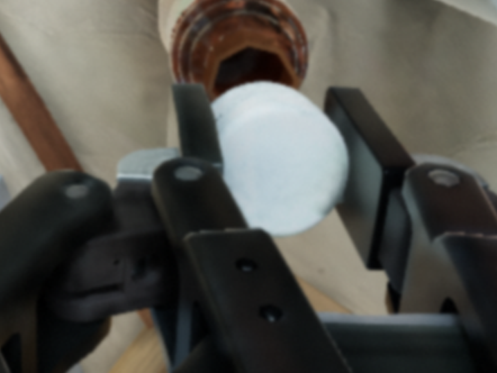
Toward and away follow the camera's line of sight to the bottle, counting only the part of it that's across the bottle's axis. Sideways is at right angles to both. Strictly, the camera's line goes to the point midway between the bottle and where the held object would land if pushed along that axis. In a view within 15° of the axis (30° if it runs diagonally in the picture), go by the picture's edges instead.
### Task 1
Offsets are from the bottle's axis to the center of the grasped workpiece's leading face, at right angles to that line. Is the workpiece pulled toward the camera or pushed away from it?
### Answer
pushed

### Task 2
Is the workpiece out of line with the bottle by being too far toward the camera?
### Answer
No

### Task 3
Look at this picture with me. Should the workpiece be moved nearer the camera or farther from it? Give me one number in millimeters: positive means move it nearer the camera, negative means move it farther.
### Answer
+3.3 mm

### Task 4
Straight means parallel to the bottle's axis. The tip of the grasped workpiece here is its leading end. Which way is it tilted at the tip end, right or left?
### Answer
left

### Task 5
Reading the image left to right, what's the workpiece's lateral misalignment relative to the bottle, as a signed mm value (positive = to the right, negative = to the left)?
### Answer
-4.0 mm

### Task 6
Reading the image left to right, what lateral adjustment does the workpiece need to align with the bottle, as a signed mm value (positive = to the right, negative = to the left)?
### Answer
+4.0 mm

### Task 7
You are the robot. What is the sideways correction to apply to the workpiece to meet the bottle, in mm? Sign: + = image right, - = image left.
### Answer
+4.0 mm
